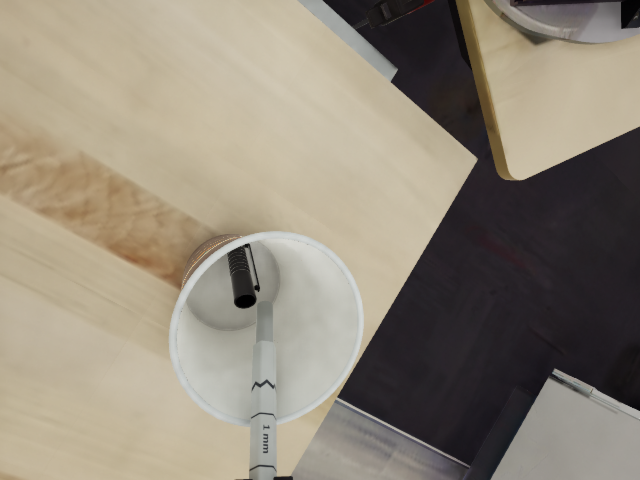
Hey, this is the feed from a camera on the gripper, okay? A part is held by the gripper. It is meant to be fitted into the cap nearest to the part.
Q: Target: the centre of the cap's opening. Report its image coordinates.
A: (245, 301)
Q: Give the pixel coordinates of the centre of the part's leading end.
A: (264, 306)
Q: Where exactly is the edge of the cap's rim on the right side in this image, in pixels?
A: (255, 299)
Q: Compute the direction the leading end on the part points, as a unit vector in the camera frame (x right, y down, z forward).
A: [-0.08, -0.65, 0.76]
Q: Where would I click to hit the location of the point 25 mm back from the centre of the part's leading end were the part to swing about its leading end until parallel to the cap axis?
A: (273, 343)
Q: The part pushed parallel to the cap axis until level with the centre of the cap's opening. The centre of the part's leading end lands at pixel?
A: (262, 298)
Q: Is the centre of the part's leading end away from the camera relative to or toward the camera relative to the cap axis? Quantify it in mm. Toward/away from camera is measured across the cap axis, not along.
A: 1 mm away
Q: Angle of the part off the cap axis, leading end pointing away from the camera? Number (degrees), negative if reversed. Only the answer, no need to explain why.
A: 1
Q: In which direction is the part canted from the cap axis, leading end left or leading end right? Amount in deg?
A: 10° right
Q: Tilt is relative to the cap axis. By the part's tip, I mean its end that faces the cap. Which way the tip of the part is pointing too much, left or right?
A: It points too much to the right.
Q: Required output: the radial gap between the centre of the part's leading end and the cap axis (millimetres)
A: 10
